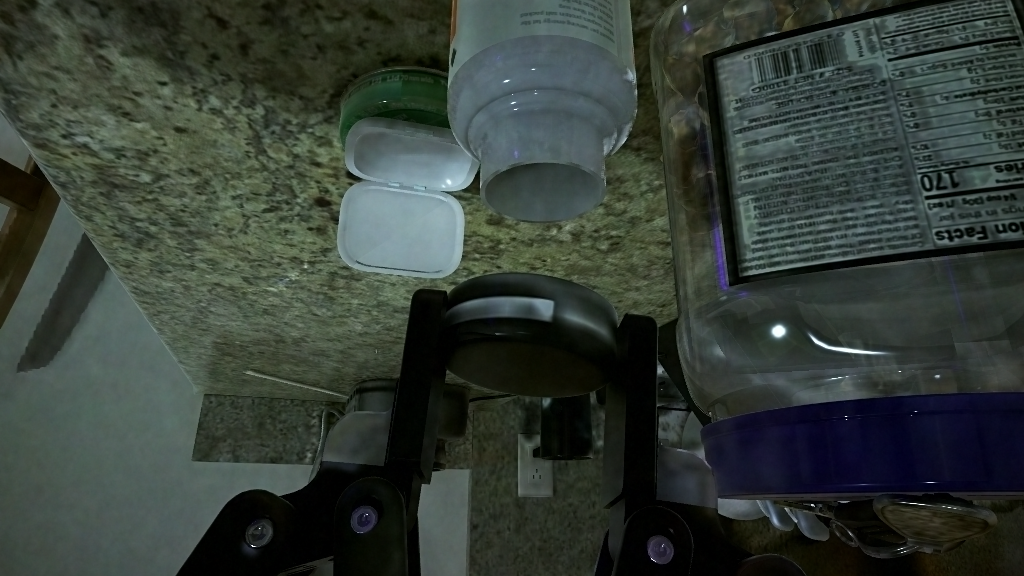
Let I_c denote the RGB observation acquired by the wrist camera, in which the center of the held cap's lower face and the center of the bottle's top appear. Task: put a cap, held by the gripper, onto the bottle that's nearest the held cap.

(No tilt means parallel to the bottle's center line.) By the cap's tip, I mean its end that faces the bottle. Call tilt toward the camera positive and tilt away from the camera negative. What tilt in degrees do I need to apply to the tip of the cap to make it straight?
+7°
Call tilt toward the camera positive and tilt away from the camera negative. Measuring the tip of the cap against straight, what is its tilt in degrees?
-7°
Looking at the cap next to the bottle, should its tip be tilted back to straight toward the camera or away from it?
Its tip should be tilted back toward the camera.
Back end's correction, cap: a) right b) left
a
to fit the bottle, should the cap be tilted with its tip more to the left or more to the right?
left
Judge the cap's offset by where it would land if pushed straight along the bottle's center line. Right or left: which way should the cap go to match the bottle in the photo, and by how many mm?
Right, 3.1 mm
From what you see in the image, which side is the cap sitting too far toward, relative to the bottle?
The left
